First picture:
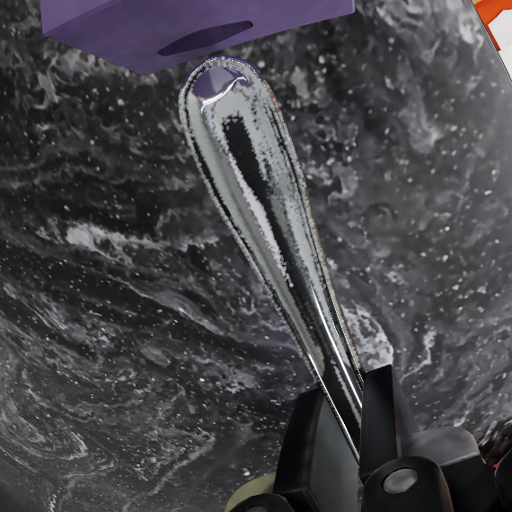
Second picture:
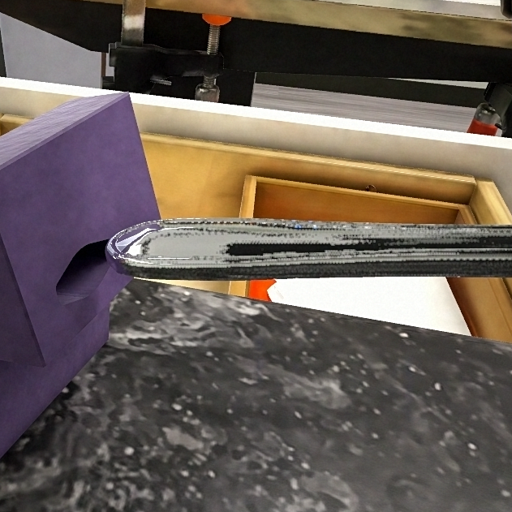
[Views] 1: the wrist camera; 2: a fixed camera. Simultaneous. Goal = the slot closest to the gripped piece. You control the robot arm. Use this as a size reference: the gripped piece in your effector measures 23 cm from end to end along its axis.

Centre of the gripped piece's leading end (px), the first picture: [206, 59]
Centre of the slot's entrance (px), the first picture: [204, 38]
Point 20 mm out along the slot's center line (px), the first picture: [222, 123]
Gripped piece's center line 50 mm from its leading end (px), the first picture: [299, 282]
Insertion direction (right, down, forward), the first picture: [-0.24, -0.96, -0.13]
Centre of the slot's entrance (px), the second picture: [87, 270]
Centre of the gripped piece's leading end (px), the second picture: [109, 246]
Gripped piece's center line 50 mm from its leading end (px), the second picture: [358, 244]
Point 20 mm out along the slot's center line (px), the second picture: [165, 275]
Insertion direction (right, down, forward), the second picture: [-0.82, 0.01, 0.58]
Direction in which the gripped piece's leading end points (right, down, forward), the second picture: [-0.89, 0.04, 0.45]
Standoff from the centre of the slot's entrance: 6.9 mm
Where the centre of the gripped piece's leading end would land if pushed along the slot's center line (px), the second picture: [83, 246]
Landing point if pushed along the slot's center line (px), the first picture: [200, 29]

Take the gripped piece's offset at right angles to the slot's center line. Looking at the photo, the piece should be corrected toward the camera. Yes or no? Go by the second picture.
No

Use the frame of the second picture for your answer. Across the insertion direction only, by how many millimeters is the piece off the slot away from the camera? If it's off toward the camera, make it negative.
-1.8 mm

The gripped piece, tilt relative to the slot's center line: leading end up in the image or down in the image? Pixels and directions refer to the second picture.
Down

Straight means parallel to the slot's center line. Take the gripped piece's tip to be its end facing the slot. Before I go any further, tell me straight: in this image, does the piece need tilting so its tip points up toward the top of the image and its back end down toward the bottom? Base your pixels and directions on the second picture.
Yes

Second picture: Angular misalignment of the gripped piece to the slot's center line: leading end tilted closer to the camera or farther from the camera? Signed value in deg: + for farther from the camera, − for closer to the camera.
-8

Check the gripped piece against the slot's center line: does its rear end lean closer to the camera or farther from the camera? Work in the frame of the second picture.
Farther
